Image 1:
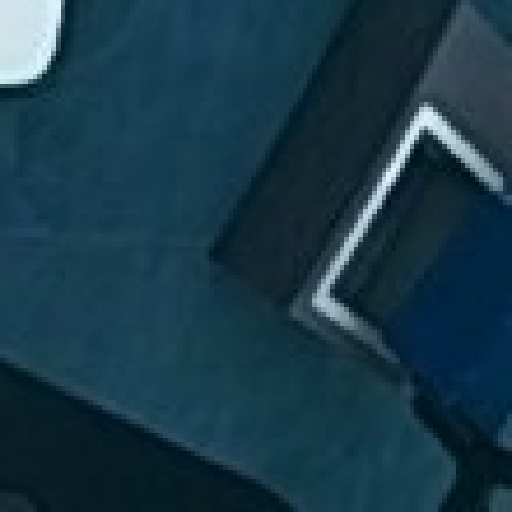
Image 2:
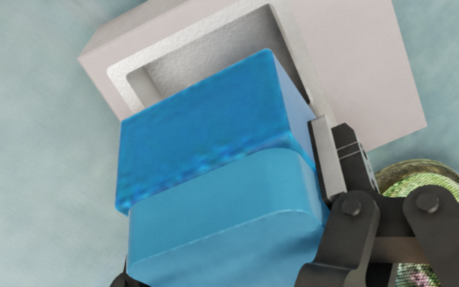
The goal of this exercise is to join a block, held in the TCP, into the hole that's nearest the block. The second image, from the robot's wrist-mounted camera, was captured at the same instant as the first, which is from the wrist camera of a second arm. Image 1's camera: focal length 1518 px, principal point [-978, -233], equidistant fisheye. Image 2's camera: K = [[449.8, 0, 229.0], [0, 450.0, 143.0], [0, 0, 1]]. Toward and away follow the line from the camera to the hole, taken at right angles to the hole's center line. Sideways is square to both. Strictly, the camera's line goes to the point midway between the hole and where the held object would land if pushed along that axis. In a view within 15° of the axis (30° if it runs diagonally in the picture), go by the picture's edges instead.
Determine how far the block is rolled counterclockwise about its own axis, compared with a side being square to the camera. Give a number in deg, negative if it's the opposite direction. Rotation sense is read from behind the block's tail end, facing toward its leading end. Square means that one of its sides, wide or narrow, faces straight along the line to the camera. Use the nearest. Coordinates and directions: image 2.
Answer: +25

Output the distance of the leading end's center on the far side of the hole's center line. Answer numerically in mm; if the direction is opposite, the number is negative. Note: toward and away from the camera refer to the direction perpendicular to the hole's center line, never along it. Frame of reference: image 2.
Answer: +0.5

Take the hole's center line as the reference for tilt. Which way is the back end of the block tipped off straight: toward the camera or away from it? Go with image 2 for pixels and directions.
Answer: The back end is tipped away from the camera.

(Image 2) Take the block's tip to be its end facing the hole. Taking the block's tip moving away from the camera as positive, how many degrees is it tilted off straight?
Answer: -22°

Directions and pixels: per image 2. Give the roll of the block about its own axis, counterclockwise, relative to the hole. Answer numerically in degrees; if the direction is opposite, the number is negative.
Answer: +6

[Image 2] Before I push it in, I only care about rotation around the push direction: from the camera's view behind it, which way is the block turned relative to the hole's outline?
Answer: Counterclockwise

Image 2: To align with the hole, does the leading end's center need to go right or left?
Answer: right
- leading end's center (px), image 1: [449, 266]
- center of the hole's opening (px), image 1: [413, 240]
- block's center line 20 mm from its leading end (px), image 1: [485, 300]
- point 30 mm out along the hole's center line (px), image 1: [466, 273]
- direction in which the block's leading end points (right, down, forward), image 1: [-0.20, -0.42, 0.88]
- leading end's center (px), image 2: [232, 130]
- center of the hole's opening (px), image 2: [231, 106]
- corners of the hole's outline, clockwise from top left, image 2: [123, 75], [271, 1], [328, 135], [198, 191]
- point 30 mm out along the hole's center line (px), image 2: [236, 139]
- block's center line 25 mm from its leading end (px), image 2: [239, 183]
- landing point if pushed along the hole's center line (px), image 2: [228, 108]
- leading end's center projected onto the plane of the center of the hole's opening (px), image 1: [412, 243]
